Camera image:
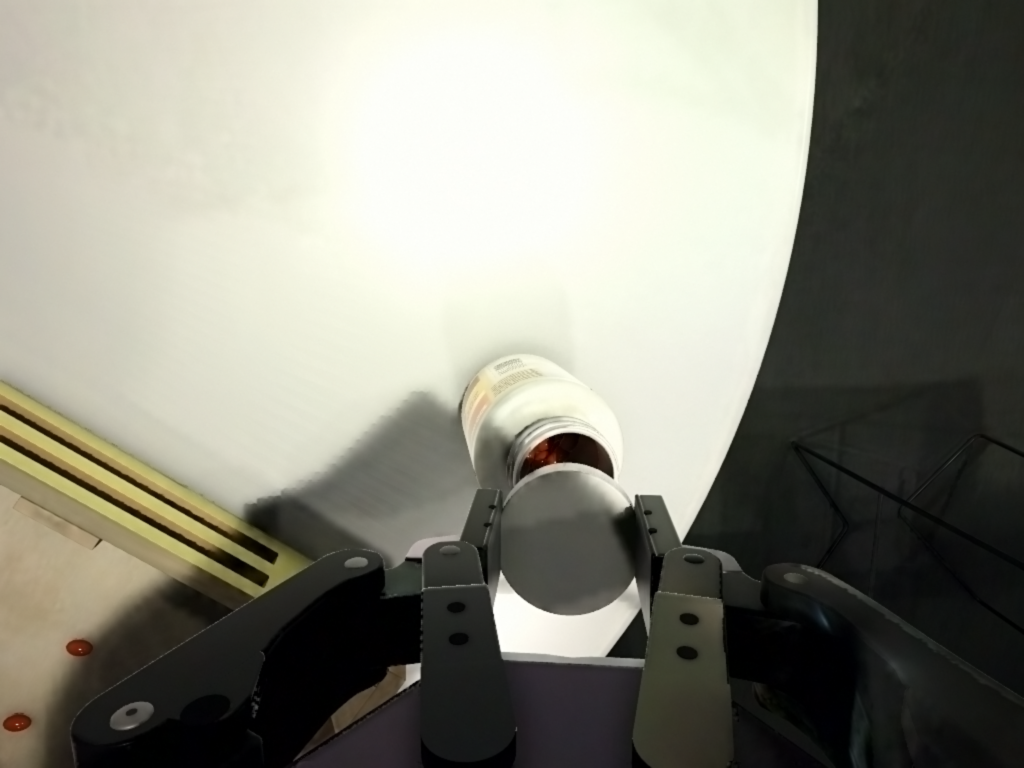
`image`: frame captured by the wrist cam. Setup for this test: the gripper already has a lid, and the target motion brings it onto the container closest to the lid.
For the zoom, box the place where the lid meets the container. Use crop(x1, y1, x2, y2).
crop(430, 360, 690, 620)
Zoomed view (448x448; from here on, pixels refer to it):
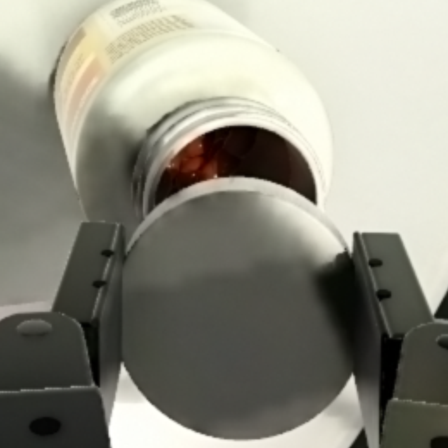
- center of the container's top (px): (236, 204)
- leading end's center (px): (237, 297)
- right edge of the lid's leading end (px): (360, 296)
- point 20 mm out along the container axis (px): (264, 243)
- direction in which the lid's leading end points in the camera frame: [0.08, -0.04, 1.00]
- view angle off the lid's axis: 15°
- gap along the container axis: 28.9 mm
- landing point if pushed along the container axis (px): (201, 233)

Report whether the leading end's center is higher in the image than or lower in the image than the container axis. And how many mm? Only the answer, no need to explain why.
lower, 5.4 mm

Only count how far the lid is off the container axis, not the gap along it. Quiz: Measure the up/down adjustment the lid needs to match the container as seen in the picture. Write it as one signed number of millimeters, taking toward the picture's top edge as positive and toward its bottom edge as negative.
+5.4 mm

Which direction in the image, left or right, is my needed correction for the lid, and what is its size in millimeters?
Right, 6.8 mm

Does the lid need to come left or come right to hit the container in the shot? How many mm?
Right, 6.8 mm

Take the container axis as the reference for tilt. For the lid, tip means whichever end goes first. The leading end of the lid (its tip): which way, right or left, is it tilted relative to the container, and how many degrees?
Right, 13°

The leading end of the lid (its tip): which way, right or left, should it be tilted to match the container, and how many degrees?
Left, 13°

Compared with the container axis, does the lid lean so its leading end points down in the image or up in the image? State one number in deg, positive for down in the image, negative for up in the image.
9

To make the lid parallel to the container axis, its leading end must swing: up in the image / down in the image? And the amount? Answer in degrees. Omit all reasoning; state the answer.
up, 9°
